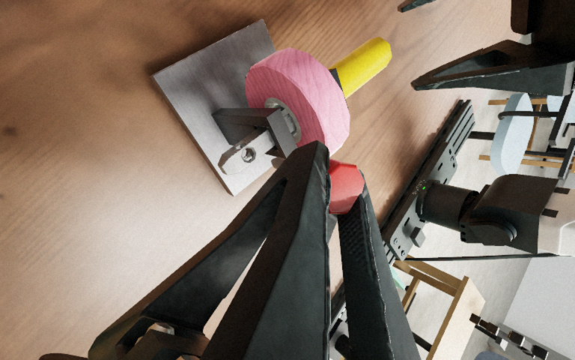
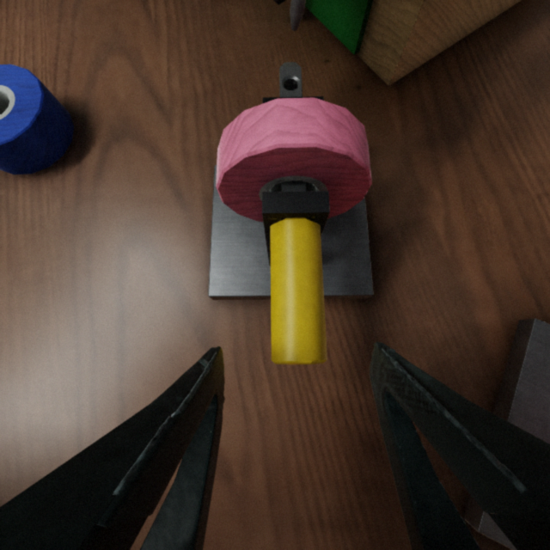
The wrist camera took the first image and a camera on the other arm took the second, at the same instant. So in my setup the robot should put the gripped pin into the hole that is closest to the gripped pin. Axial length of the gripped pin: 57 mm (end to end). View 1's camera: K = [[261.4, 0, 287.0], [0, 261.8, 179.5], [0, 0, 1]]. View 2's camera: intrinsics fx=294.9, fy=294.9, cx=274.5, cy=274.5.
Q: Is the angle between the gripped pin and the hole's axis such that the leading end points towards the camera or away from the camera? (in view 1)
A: away
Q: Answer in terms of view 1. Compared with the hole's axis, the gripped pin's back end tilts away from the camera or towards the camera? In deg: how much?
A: towards, 12°
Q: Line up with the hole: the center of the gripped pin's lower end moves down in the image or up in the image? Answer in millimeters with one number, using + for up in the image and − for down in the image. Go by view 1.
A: -0.3
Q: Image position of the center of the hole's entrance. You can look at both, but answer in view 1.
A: (248,154)
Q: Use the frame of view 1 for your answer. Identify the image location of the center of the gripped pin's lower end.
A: (273,161)
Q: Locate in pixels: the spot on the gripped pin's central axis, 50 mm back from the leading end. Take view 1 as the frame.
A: (330,184)
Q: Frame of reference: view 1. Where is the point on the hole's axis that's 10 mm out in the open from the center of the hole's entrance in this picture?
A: (257,157)
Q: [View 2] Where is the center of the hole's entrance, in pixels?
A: (290,83)
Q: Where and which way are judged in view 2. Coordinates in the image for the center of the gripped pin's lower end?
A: (294,29)
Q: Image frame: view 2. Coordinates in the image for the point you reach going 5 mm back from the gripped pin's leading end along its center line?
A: (296,15)
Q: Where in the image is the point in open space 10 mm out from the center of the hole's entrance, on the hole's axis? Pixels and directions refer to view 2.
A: (291,64)
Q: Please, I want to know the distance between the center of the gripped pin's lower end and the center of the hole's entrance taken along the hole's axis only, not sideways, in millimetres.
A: 25.4 mm
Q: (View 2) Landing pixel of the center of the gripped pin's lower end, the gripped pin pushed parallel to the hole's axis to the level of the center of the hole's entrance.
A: (291,82)
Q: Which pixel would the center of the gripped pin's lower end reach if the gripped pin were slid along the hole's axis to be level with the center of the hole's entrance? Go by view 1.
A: (248,154)
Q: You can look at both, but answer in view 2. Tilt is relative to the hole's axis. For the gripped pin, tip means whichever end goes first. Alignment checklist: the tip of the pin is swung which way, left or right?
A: left
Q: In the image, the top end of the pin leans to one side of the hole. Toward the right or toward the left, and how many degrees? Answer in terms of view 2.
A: Toward the right, 7°
